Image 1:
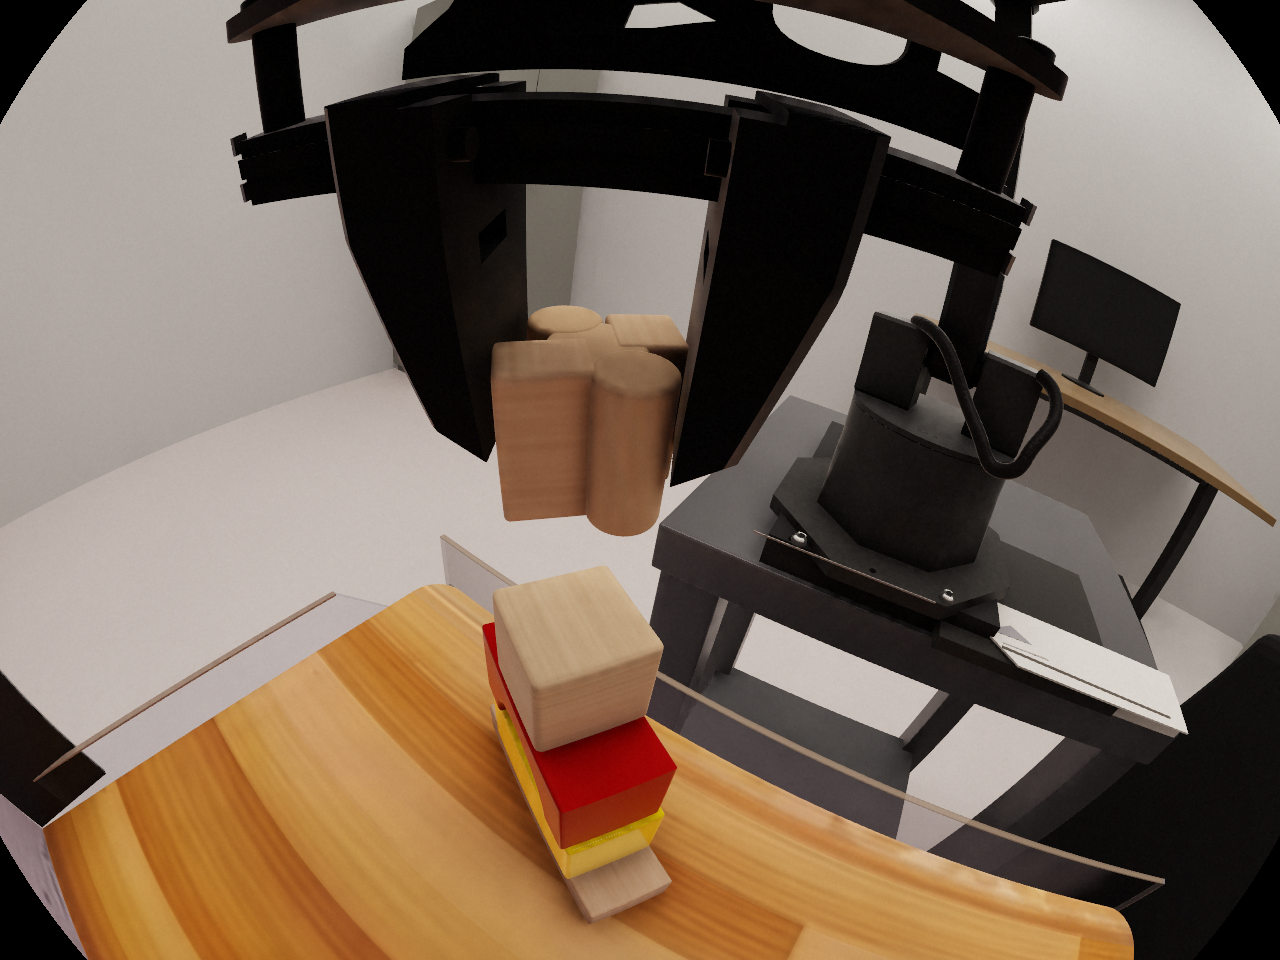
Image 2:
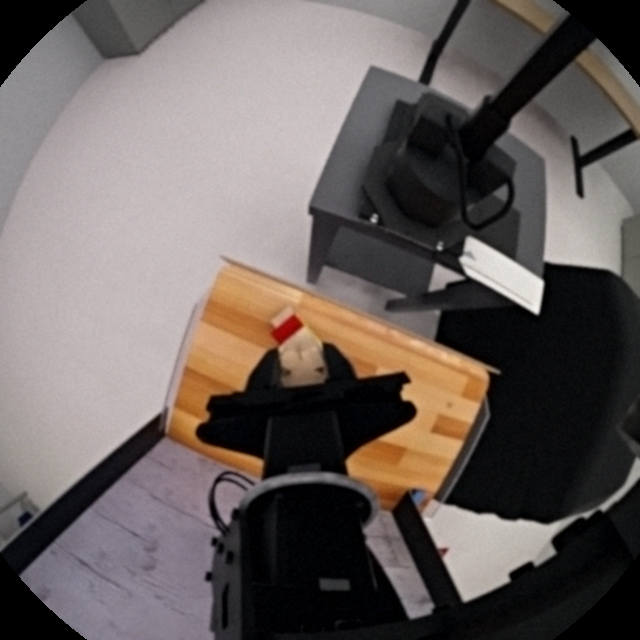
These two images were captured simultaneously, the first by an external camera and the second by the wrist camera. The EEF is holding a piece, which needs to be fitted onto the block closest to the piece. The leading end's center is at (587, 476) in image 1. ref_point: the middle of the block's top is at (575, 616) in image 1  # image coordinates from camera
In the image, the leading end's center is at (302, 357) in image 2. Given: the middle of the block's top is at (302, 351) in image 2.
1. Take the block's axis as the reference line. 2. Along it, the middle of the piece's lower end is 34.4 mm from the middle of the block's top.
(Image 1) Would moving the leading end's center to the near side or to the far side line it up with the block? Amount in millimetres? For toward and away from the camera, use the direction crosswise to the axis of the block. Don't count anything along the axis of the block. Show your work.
Leading end at (587, 476), block at (575, 616)
Gap along the axis ≈ 34.4 mm
Pushed straight on, it lands at (575, 615)
Its miss has a component of 1.2 px to the far side
Scale that way ≈ 3.33 px/mm
Offset = 1.2 / 3.33 = 0.4 mm
Answer: 0.4 mm to the near side
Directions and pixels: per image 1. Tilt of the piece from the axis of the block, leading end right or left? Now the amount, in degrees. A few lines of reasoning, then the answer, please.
Leading end at (587, 476)
20 mm back along its center line: (591, 376)
If it were straight, that would be at (598, 367)
The difference has a component of 5.7 px left
At about 6.49 px/mm, that's 5.7 / 6.49 = 0.9 mm
Its back end leans asin(0.9 / 20) = 3° that way, so its leading end points right
Answer: 3 degrees right
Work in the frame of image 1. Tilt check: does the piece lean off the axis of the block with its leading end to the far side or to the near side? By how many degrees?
10 degrees to the far side
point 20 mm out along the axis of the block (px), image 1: (581, 543)
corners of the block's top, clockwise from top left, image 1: (491, 586), (607, 561), (667, 644), (534, 685)
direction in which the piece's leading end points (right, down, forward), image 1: [-0.10, 0.76, 0.65]
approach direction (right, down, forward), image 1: [-0.14, 0.86, 0.50]
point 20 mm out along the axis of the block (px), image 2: (302, 354)
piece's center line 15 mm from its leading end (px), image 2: (302, 364)
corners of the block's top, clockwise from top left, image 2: (277, 349), (304, 326), (327, 353), (300, 376)
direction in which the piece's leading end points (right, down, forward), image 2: [-0.06, -0.18, 0.98]
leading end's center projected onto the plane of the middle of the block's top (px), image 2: (302, 351)
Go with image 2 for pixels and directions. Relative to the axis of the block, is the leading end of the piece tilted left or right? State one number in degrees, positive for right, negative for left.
0
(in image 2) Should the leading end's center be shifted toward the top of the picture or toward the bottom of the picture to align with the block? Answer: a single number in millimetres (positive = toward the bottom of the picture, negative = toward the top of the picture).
0.3
